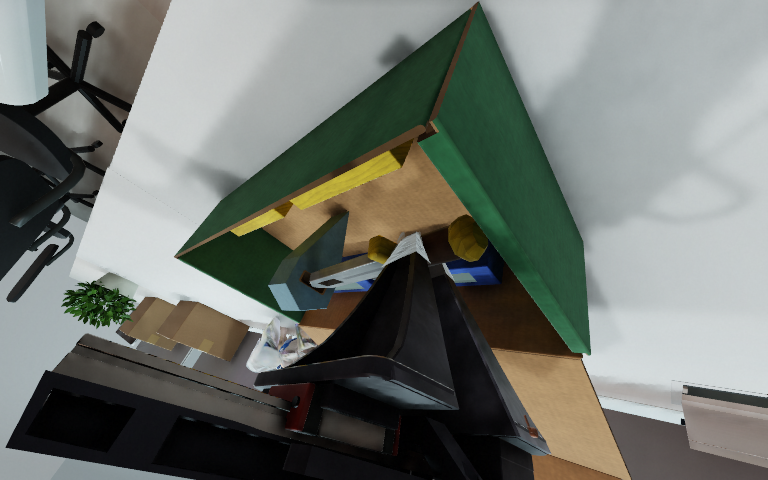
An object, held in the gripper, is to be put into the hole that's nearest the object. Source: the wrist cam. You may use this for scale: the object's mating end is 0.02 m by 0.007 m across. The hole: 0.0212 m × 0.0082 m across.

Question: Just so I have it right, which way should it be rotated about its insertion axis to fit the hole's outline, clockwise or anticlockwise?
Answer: Clockwise
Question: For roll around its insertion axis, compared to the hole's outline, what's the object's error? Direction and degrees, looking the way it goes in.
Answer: Counterclockwise 14°
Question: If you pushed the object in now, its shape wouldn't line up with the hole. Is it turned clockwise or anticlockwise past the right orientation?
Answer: It's turned anticlockwise past it.
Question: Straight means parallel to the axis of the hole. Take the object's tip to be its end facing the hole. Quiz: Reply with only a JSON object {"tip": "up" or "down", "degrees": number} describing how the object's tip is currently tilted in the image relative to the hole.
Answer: {"tip": "down", "degrees": 6}
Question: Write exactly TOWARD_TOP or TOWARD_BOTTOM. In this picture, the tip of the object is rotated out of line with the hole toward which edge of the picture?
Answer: TOWARD_BOTTOM
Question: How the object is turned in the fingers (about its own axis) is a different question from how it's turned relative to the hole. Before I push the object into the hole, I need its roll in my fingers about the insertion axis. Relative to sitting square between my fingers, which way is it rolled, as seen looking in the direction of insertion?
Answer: Counterclockwise
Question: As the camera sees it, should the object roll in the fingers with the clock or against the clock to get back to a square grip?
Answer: with the clock
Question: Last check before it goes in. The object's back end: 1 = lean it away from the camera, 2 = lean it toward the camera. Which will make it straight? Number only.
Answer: 1
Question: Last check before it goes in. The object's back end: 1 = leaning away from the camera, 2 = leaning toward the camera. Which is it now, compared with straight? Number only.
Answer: 2
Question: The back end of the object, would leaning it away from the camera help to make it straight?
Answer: Yes
